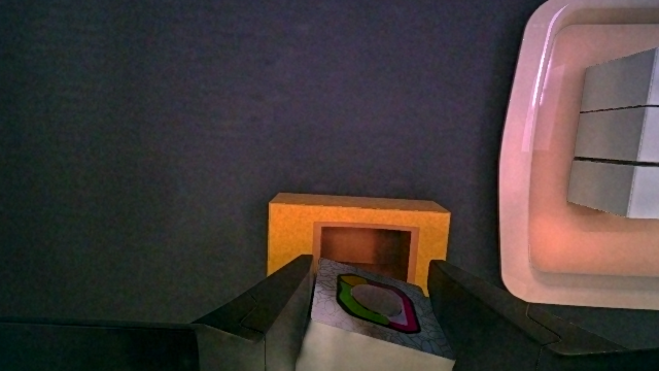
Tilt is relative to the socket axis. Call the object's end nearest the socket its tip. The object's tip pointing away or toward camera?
toward

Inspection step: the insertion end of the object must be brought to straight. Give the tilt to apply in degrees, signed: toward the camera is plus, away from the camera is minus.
-3°

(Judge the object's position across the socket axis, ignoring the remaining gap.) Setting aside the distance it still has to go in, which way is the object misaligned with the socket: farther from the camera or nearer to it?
Farther

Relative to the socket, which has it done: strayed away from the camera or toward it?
away

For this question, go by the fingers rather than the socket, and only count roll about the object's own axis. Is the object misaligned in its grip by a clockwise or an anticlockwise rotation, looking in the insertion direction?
Clockwise

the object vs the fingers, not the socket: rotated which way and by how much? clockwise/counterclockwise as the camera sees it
clockwise, 15°

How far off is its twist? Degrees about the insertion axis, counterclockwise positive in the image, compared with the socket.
-14

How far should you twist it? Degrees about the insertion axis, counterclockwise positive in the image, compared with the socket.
+14

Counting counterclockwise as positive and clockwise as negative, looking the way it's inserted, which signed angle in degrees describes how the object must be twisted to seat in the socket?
14°

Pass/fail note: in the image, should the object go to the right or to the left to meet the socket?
To the right

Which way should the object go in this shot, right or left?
It should go right.

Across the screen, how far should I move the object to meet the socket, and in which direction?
4.7 mm to the right
